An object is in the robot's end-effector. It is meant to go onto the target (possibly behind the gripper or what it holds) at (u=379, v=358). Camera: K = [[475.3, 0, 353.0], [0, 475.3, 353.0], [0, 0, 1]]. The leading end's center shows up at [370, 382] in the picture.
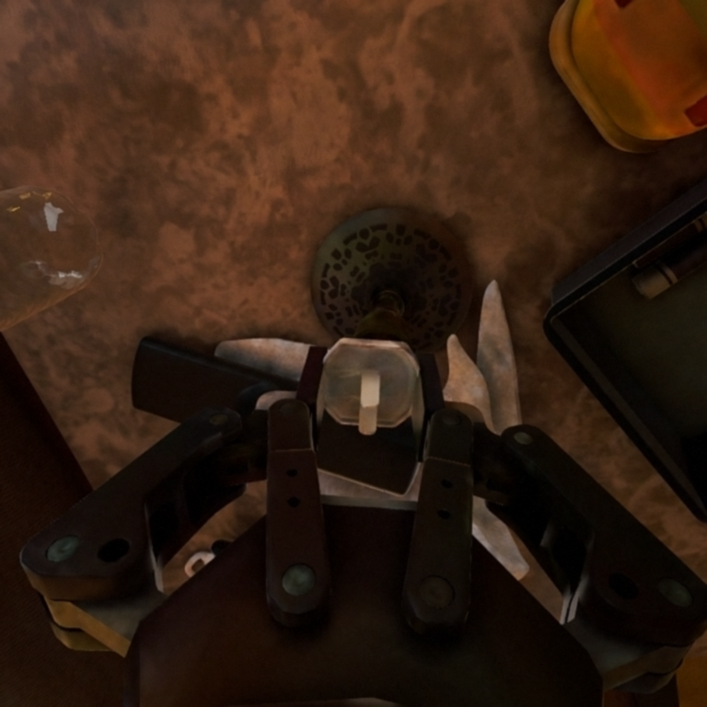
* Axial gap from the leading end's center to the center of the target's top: 31.1 mm
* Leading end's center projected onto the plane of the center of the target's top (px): [376, 344]
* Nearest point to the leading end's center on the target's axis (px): [373, 397]
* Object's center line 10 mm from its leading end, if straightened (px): [367, 396]
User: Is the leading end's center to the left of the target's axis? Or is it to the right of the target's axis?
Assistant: Left
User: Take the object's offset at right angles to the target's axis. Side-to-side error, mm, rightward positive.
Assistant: -2.3 mm
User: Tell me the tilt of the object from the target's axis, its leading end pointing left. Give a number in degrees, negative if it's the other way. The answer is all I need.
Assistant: 5
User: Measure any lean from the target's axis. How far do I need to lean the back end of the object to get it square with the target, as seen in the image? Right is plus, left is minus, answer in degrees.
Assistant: -5°
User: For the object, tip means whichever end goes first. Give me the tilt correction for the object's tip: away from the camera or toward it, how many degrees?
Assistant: Away from the camera, 12°
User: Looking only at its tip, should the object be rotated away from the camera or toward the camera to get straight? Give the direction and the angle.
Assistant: Away from the camera, 12°
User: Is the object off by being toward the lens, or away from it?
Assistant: Toward the lens, 6.3 mm.
